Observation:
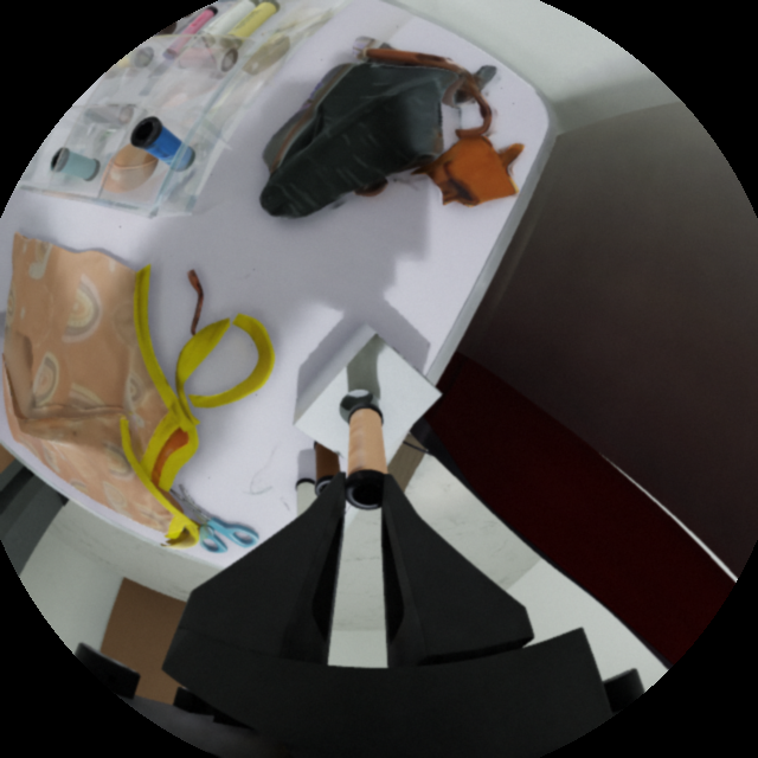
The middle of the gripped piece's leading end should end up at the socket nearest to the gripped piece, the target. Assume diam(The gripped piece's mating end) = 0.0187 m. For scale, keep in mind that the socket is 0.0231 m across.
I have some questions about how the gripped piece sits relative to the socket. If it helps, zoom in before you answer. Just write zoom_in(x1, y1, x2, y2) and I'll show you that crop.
zoom_in(310, 370, 480, 540)
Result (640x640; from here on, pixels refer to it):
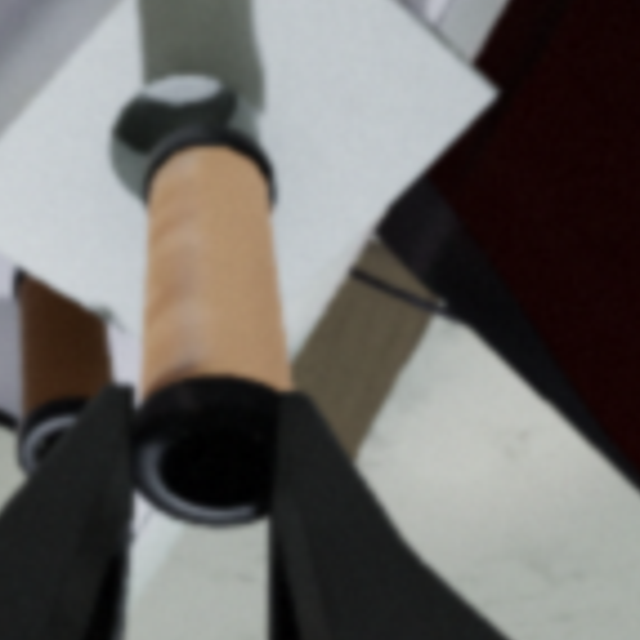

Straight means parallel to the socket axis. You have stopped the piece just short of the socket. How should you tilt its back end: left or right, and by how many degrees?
Right, 10°
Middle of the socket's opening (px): (185, 145)
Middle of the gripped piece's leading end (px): (209, 179)
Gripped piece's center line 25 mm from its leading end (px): (206, 282)
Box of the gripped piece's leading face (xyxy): [143, 121, 274, 234]
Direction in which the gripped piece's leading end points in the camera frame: [-0.03, -0.39, 0.92]
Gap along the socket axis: 11 mm
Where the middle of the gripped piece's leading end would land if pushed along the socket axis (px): (196, 143)
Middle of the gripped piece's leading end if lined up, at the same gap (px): (196, 182)
